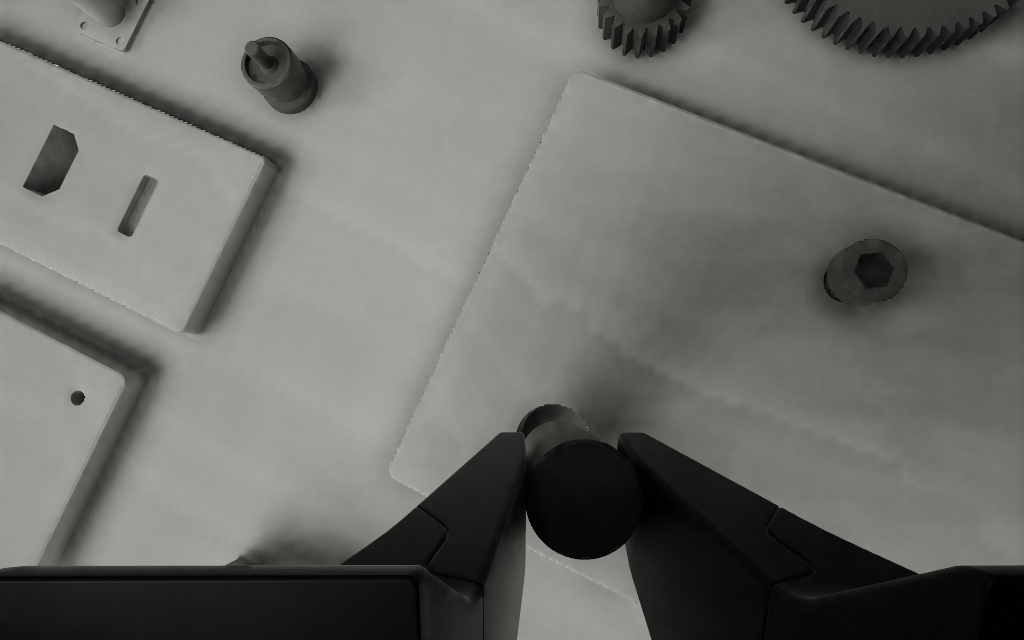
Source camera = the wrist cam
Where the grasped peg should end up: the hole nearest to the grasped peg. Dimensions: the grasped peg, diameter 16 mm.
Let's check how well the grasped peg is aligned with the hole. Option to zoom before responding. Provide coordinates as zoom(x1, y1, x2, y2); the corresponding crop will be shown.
zoom(480, 340, 690, 550)
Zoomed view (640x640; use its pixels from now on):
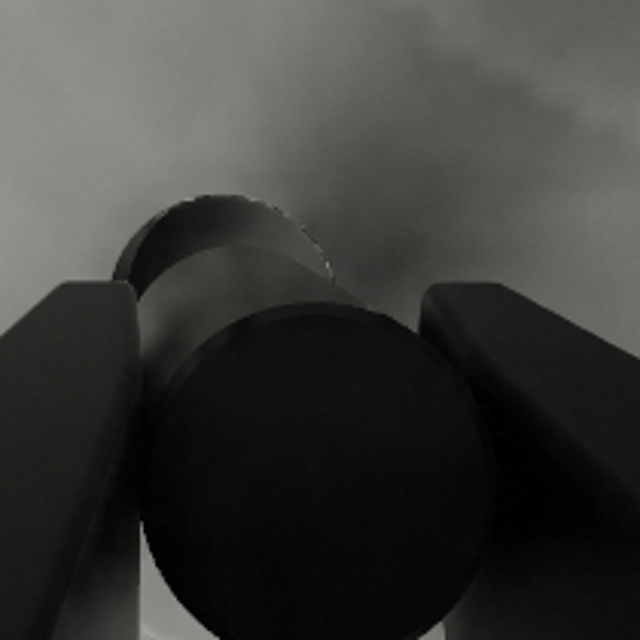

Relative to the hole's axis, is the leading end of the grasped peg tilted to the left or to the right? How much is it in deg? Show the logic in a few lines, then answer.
Leading end at (237, 363)
30 mm back along its center line: (278, 424)
If it were straight, that would be at (211, 424)
The difference has a component of 66.7 px to the right
At about 18.66 px/mm, that's 66.7 / 18.66 = 3.6 mm
Its back end leans asin(3.6 / 30) = 7° that way, so its leading end points to the left
Answer: 7° left

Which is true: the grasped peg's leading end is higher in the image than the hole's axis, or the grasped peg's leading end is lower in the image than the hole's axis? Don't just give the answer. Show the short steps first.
Leading end at (237, 363), hole at (222, 310)
Gap along the axis ≈ 10.2 mm
Pushed straight in, it lands at (244, 347)
Its miss has a component of 37.0 px toward the bottom of the picture
Scale that way ≈ 13.78 px/mm
Offset = 37.0 / 13.78 = 2.7 mm
Answer: lower
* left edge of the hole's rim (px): (108, 309)
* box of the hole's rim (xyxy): [109, 196, 336, 426]
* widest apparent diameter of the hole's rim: 232 px
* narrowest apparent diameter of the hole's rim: 225 px
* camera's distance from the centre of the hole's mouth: 15.1 cm
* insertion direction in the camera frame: [0.12, 0.10, 0.99]
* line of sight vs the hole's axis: 6°
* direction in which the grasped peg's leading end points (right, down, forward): [0.00, 0.10, 1.00]
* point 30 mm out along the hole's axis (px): (194, 353)
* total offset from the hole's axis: 3.1 mm
